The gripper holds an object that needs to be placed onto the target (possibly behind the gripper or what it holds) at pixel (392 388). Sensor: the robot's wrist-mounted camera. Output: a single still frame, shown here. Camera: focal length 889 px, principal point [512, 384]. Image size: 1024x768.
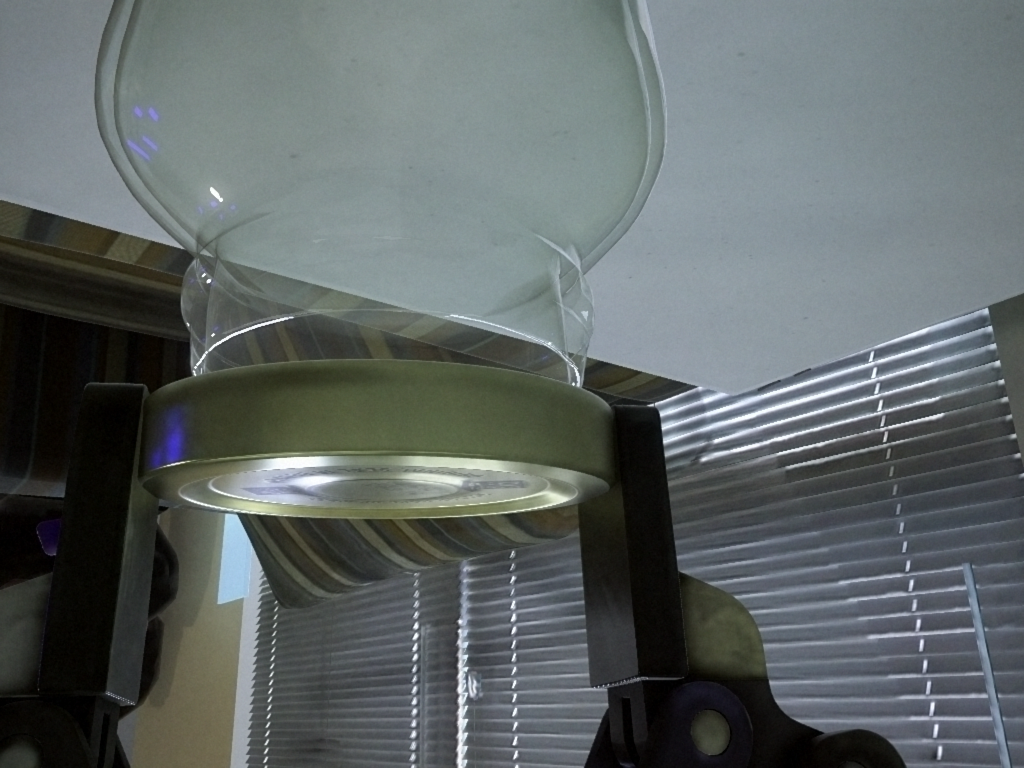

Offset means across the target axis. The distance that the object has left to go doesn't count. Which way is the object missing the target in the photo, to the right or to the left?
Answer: It's missing it to the left.
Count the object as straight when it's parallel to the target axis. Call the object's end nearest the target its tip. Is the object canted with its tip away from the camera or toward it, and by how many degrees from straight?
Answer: Tip toward the camera, 5°
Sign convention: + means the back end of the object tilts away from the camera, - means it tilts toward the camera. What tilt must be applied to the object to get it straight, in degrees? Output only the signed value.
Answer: -5
